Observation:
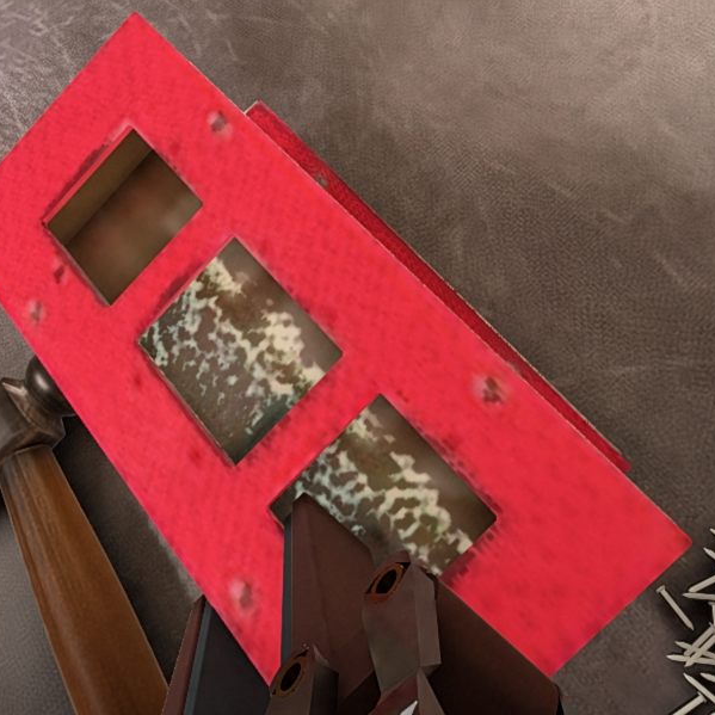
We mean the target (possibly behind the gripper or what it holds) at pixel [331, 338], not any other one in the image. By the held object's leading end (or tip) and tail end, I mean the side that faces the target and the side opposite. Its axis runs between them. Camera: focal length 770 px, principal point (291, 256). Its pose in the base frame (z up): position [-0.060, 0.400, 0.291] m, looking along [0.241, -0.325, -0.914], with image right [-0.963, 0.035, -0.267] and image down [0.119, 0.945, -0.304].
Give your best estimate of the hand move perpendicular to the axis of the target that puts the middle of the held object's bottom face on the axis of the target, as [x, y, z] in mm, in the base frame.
[-1.0, -16.7, 0.0]
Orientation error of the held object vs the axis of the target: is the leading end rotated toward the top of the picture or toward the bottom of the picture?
Up
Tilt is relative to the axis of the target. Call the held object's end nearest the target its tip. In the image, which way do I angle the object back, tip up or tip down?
Tip down
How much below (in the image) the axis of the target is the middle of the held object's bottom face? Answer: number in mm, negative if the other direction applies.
+16.8
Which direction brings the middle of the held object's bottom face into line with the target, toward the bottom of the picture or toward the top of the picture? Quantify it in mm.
Up, 16.8 mm
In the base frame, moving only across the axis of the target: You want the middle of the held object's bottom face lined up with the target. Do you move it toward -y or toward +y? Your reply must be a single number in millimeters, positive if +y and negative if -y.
-16.7
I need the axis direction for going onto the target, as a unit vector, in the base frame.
[0.00, 0.00, -1.00]
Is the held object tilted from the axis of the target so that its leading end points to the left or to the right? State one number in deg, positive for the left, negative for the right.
-6.0
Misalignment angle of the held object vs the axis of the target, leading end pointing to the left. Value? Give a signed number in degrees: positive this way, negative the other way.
-6.0
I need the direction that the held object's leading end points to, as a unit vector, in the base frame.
[-0.11, -0.07, -0.99]
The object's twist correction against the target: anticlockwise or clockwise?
The twist correction is clockwise.
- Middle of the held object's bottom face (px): (293, 362)
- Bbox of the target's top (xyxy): [102, 98, 634, 658]
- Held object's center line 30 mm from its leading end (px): (248, 350)
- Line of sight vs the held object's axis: 22.0°
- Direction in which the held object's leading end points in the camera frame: [0.36, 0.22, 0.90]
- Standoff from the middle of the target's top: 47.3 mm
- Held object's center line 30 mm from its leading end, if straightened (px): (260, 340)
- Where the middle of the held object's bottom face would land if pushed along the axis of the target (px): (330, 388)
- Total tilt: 7.3°
